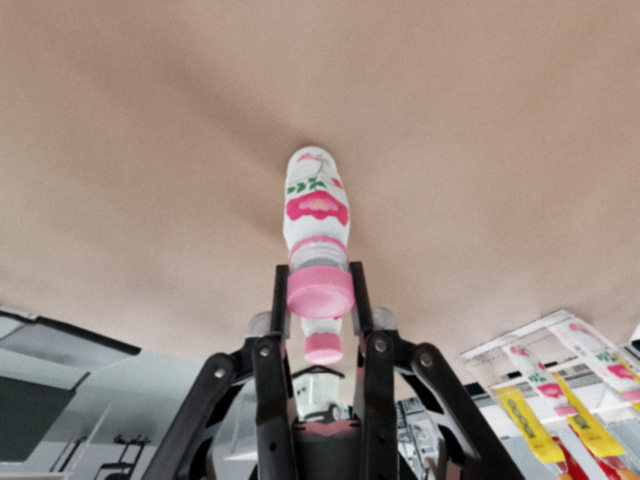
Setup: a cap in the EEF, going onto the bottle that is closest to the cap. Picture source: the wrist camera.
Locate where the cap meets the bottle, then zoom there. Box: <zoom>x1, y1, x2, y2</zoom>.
<zoom>260, 240, 370, 350</zoom>
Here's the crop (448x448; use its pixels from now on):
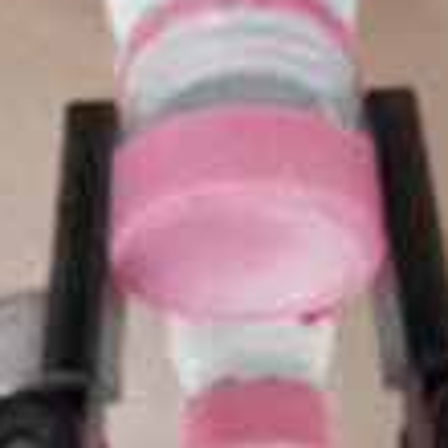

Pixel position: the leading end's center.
(244, 188)

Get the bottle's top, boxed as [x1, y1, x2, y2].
[131, 62, 354, 214]

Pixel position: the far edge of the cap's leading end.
(249, 256)

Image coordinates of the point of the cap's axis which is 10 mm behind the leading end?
(247, 252)

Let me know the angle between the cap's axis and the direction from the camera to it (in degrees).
58

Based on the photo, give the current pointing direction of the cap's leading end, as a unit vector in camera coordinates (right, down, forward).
[-0.04, -0.70, 0.71]

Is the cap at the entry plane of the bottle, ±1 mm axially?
no

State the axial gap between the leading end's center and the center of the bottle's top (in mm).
8.9

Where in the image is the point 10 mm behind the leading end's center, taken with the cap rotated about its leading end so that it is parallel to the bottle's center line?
(248, 247)

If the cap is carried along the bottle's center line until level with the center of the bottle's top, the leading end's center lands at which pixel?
(240, 142)

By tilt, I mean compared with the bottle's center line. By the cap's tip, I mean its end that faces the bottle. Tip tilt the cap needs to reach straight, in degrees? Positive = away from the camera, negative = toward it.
+6°

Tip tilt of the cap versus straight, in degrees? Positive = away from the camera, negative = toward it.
-6°

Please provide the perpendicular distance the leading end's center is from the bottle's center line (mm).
0.6
